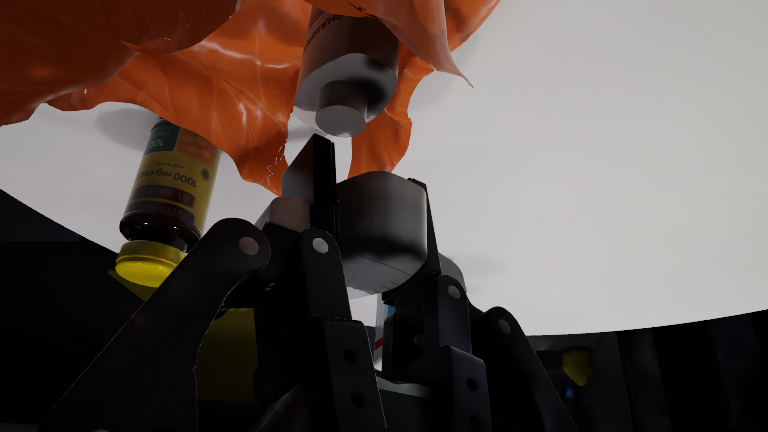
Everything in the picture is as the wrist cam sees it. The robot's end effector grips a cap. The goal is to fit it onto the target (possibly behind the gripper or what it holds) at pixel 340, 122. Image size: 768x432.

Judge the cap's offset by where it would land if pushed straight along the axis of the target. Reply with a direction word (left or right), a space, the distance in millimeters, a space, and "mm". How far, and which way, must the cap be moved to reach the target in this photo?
left 9 mm
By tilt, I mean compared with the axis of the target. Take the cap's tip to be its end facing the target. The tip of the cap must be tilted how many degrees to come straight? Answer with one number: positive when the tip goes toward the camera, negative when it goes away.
+2°
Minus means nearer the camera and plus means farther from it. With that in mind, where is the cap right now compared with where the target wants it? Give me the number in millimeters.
-7 mm
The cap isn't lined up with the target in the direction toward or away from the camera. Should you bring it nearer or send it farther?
Farther
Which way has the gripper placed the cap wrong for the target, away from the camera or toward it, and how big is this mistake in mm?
Toward the camera, 7 mm.
